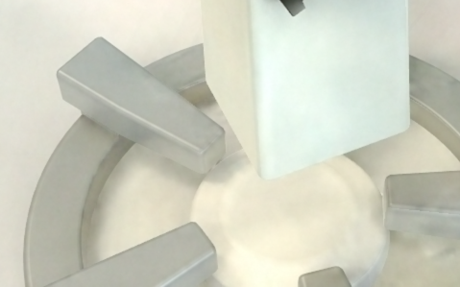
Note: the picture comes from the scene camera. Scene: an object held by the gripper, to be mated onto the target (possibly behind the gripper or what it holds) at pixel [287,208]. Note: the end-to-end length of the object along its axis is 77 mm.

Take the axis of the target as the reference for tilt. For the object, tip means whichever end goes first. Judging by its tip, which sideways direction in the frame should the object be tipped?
Left

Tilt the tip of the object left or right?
Left

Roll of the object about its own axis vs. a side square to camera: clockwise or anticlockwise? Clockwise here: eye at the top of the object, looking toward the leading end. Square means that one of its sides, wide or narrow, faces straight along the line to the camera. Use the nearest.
Anticlockwise

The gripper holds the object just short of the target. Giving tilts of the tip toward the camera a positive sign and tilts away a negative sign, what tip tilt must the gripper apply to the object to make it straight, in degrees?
-3°

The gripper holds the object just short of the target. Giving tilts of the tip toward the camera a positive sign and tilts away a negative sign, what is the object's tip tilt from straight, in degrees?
+3°

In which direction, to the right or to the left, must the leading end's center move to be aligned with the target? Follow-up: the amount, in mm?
Left, 3.2 mm

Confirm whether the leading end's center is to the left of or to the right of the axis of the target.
Right

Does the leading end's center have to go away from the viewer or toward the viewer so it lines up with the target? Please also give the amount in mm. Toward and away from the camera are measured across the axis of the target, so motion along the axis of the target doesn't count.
Toward, 0.8 mm

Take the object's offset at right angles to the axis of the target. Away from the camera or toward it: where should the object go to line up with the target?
Toward it

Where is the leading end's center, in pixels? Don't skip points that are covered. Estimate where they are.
[304, 102]

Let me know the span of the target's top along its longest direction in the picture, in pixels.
147 px

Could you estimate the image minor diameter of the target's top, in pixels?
120 px

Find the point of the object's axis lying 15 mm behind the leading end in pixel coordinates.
[301, 51]

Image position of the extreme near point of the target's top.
[286, 272]

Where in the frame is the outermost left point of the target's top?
[214, 206]

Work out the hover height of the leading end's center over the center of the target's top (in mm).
38.6 mm

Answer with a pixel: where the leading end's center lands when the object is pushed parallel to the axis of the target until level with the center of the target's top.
[301, 205]

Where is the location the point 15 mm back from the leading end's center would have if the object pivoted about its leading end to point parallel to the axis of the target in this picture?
[305, 54]
